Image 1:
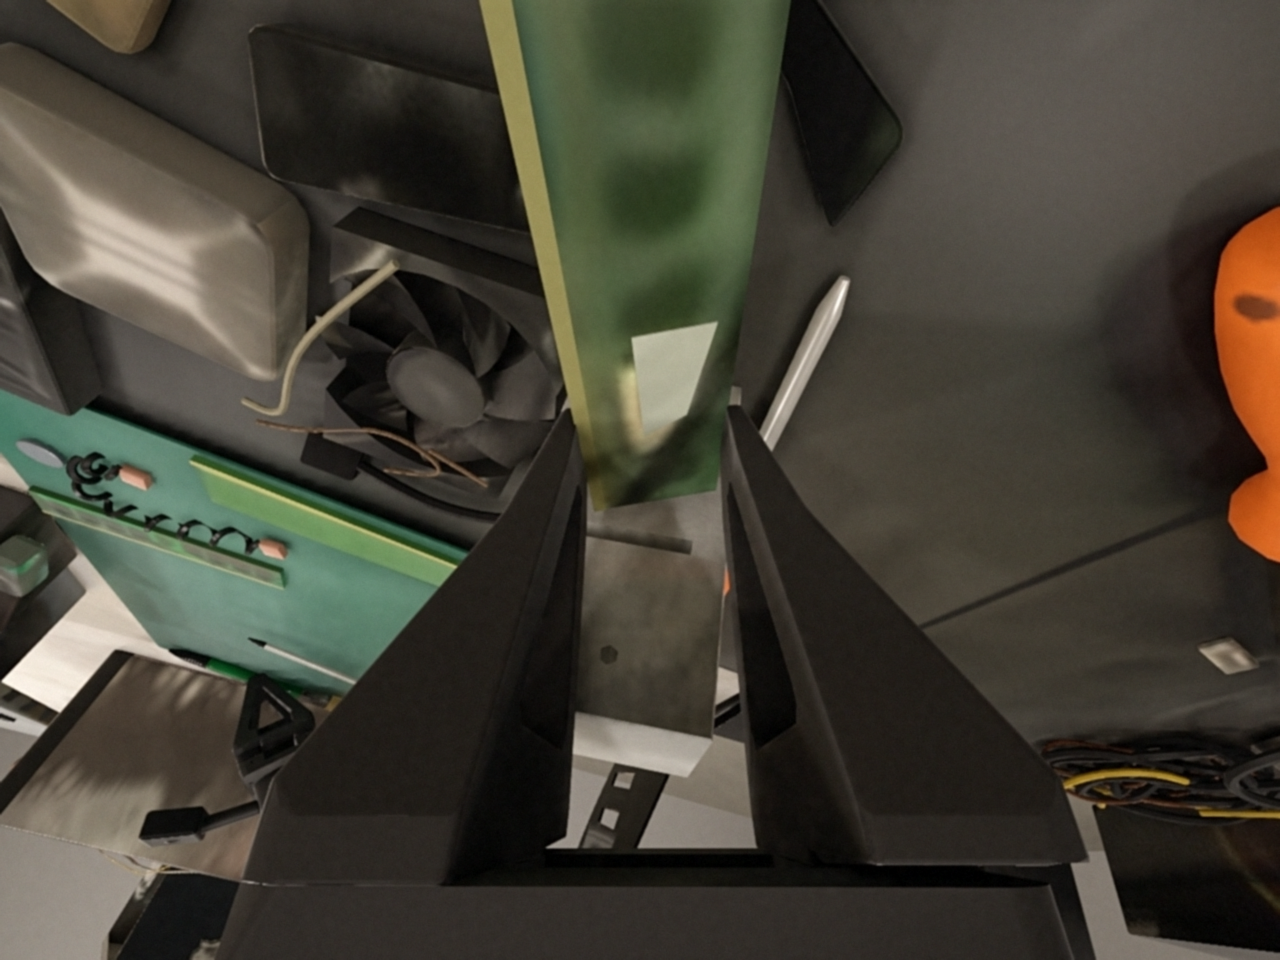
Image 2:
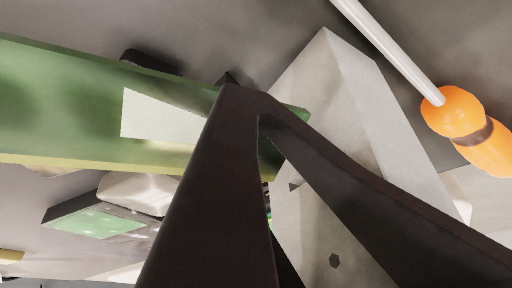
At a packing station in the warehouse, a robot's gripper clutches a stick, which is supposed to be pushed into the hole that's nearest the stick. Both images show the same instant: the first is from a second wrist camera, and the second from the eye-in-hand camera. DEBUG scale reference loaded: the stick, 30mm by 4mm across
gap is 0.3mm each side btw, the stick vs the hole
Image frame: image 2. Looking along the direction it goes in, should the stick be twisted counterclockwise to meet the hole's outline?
No.
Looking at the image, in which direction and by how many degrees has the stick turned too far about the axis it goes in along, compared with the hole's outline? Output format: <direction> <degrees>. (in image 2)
counterclockwise 20
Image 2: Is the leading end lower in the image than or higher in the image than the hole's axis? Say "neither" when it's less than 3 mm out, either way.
higher
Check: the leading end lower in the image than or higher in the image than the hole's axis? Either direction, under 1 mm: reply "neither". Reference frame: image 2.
higher
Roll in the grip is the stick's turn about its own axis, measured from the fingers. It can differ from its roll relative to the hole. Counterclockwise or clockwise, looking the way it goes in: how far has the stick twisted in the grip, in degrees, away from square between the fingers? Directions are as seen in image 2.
counterclockwise, 10 degrees
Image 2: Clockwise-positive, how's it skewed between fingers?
-10°
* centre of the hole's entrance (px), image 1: (633, 537)
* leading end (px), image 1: (654, 494)
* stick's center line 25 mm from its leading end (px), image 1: (652, 430)
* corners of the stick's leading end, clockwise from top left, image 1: (592, 497), (712, 477), (716, 491), (594, 511)
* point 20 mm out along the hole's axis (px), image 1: (638, 490)
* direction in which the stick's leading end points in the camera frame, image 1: [0.04, 0.54, 0.84]
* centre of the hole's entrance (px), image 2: (314, 171)
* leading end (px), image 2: (288, 147)
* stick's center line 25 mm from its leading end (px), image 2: (222, 137)
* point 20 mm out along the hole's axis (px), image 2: (271, 158)
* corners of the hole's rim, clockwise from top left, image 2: (288, 182), (343, 145), (346, 156), (289, 192)
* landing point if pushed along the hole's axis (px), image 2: (318, 158)
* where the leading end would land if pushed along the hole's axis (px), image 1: (649, 527)
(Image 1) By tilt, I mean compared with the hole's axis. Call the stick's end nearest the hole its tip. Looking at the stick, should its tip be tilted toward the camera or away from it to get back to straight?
toward
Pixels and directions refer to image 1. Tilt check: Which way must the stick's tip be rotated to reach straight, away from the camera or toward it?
The tip must be rotated 6° toward the camera.
